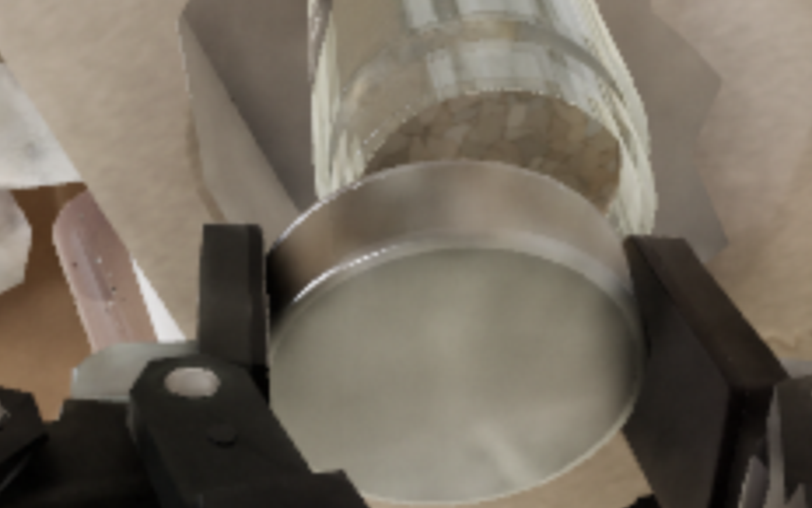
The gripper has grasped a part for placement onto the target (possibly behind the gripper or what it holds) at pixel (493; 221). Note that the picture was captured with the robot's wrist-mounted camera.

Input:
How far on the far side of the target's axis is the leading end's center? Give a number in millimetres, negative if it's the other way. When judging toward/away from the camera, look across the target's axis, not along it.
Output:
4.4
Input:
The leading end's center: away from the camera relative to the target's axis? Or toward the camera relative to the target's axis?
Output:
Away
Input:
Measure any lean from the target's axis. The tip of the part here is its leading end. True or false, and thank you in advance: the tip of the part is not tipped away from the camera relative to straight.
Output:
True
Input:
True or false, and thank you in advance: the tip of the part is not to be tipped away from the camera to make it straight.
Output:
False
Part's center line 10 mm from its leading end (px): [448, 366]
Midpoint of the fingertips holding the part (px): [432, 300]
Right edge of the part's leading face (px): [628, 270]
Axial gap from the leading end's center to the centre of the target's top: 9.0 mm
